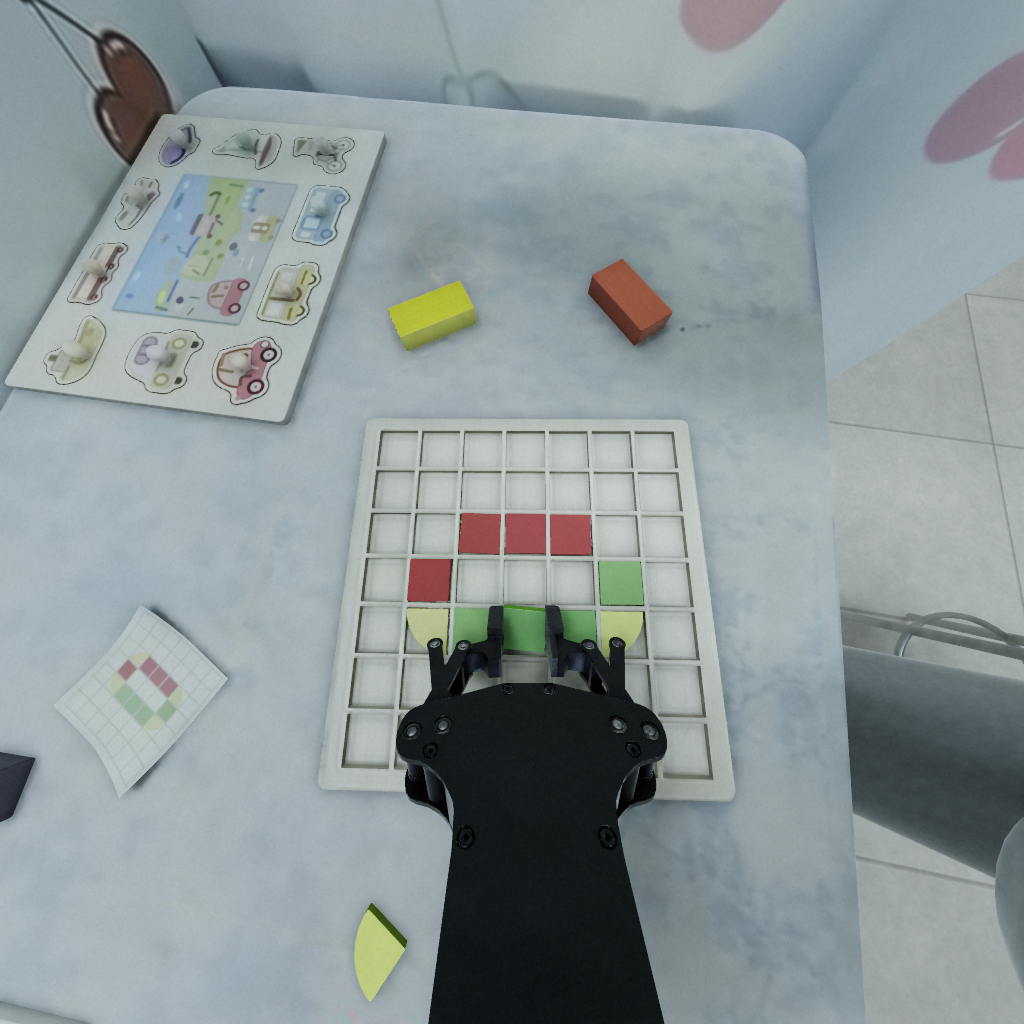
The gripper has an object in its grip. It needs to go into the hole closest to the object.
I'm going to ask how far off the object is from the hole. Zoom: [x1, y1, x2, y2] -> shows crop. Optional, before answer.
[460, 570, 570, 680]
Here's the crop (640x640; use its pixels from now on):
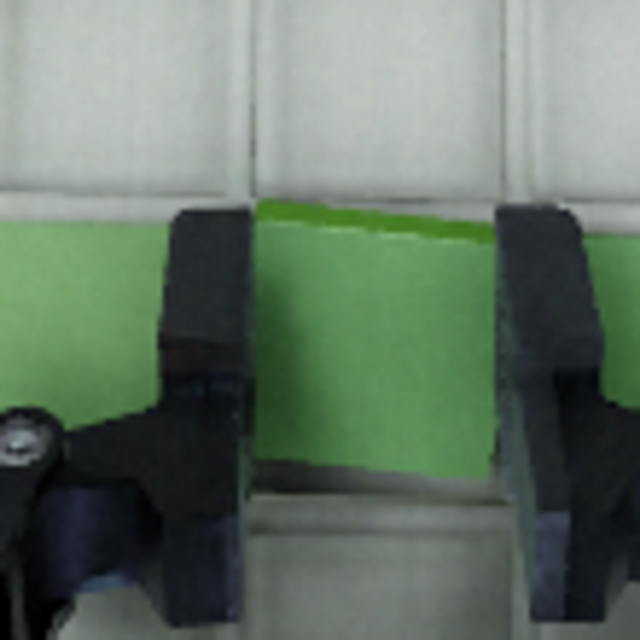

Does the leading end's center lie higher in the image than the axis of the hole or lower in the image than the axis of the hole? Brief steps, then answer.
Leading end at (373, 330), hole at (377, 364)
Gap along the axis ≈ 9.2 mm
Pushed straight in, it lands at (371, 317)
Its miss has a component of 47.2 px up in the image
Scale that way ≈ 10.34 px/mm
Offset = 47.2 / 10.34 = 4.6 mm
Answer: higher

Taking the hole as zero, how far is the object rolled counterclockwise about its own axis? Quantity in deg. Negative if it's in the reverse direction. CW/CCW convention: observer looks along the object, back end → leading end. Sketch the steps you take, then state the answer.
Across its leading end, its midline runs from (242, 316) to (503, 343)
Matched to the hole, that would run from (241, 328) to (504, 331)
So it's rolled about 6° clockwise
Answer: -6

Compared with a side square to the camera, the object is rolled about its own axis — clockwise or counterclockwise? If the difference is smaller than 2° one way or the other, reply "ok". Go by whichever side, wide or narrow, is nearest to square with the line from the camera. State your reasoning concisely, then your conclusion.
Across its leading end, its midline runs from (242, 316) to (503, 343)
Square to the camera, that would run from (241, 336) to (504, 323)
So it's rolled about 10° clockwise
Answer: clockwise

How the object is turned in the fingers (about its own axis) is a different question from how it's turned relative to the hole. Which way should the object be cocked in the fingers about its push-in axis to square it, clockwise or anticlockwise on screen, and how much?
anticlockwise, 7°

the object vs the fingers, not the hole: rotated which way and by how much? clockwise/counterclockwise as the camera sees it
clockwise, 7°
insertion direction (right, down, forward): [0.02, 0.22, 0.97]
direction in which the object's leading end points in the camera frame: [0.00, -0.24, 0.97]
